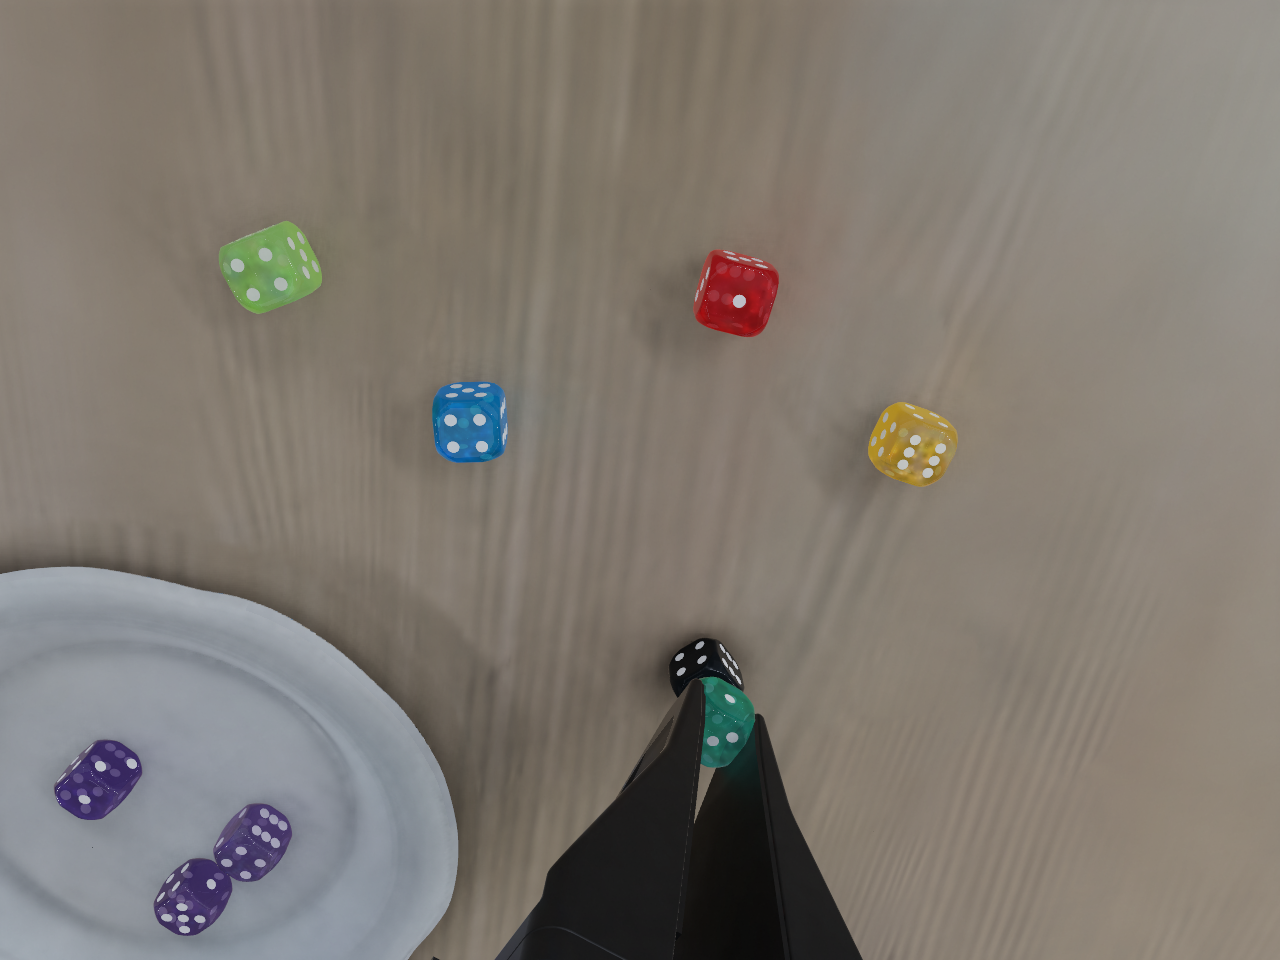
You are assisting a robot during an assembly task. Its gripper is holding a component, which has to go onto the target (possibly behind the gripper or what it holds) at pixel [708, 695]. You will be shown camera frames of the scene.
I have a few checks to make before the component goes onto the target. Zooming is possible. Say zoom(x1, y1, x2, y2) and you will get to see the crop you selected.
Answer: zoom(600, 580, 800, 780)
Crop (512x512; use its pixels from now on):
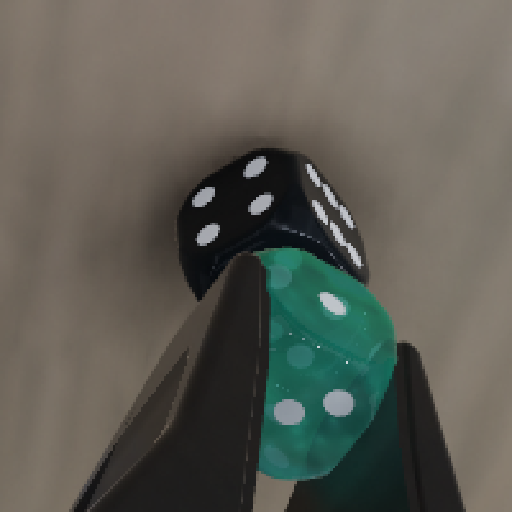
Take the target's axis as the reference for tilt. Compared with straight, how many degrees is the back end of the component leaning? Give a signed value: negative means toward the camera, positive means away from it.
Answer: -5°
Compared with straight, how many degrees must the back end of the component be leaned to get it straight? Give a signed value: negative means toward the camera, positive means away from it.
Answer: +5°
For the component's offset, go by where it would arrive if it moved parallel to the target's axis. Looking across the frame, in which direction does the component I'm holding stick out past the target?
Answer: To the right.
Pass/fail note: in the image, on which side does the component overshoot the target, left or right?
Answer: Right
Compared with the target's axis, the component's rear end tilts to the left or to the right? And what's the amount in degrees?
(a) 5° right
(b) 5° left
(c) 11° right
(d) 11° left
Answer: b
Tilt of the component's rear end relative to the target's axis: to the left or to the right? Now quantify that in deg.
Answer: 5° left
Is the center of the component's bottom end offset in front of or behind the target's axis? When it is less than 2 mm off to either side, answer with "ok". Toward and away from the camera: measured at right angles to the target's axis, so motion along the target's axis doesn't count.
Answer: in front
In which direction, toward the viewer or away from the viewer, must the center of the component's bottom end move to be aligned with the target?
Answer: away
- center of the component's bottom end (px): [289, 316]
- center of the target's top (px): [278, 295]
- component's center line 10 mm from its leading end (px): [289, 383]
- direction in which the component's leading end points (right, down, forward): [0.07, -0.34, 0.94]
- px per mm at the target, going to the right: 10.8
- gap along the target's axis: 9 mm
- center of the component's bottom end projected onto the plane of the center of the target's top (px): [279, 251]
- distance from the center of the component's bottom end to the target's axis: 5 mm
